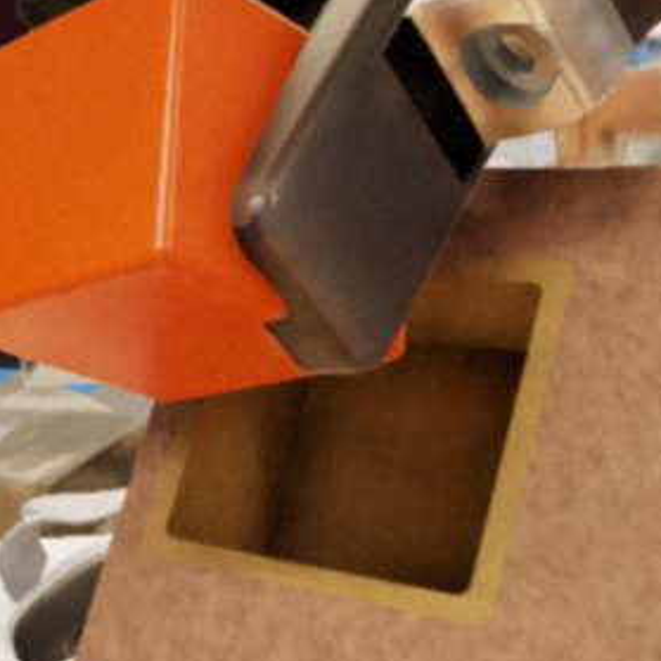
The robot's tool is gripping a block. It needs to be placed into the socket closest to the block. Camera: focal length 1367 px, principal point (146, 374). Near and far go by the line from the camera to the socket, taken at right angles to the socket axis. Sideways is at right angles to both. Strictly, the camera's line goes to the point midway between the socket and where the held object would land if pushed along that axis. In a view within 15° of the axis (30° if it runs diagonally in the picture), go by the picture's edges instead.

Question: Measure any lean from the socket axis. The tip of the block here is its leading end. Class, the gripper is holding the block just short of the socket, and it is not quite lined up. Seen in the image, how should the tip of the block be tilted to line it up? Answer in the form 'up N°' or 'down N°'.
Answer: down 11°
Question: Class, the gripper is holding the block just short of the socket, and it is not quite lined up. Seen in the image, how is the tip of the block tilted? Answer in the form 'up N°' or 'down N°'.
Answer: up 11°
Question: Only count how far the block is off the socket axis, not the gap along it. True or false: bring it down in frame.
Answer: True
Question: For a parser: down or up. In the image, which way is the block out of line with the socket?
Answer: up
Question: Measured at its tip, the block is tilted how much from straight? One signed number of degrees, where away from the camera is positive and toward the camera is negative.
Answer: -4°
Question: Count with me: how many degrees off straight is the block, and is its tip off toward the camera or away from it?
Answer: 4 degrees, toward the camera.
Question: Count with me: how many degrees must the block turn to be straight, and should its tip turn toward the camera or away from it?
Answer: 4 degrees, away from the camera.
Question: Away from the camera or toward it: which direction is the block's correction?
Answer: Toward the camera.
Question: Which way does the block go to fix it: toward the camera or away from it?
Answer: Toward the camera, 11.1 mm.
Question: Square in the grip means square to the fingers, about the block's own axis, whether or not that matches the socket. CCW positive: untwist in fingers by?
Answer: -8°
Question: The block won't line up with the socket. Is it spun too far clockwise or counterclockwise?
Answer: It's spun 11° too far counterclockwise.
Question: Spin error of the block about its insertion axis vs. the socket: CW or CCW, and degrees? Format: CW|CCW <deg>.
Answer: CCW 11
